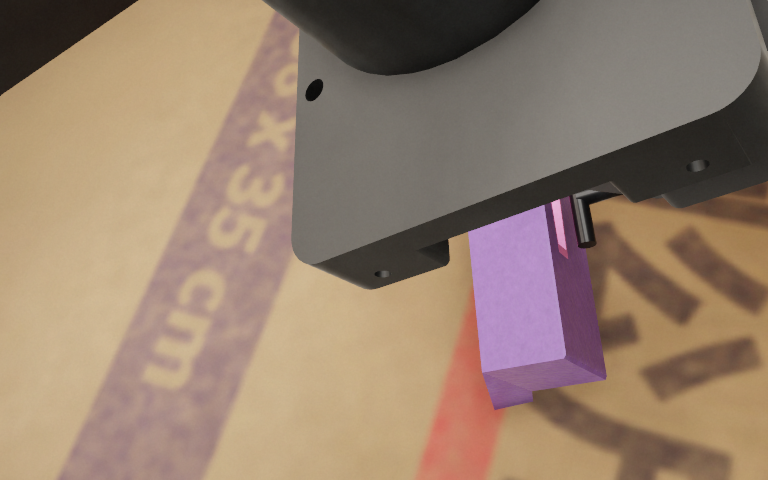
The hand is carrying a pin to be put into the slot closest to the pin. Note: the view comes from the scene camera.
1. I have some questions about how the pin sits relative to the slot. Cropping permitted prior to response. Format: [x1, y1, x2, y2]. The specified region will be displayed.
[450, 50, 670, 270]
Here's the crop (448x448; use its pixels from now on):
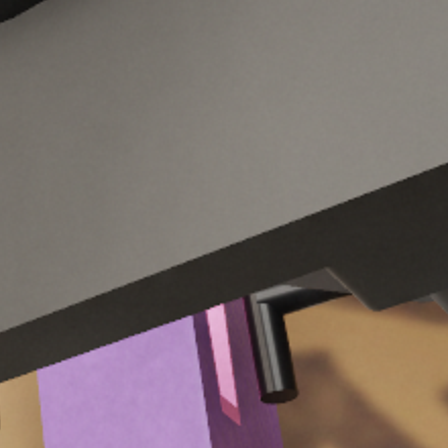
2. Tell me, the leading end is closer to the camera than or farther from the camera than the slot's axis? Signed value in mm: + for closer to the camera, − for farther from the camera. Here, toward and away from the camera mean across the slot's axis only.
-1.3
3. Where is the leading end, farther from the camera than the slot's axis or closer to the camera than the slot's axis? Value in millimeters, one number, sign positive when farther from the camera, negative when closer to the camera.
+1.3
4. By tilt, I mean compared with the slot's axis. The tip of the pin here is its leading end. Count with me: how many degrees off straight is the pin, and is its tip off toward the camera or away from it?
2 degrees, toward the camera.
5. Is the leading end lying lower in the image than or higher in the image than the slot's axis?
lower
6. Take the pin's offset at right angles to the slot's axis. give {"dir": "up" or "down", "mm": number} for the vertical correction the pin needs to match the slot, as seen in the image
{"dir": "up", "mm": 1.7}
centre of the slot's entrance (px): [213, 297]
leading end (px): [242, 302]
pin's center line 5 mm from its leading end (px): [280, 291]
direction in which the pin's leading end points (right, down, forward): [-0.86, 0.25, 0.45]
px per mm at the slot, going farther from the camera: 2.1
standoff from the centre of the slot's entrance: 3.2 mm
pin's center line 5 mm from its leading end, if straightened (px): [280, 291]
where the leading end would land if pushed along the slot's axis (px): [219, 309]
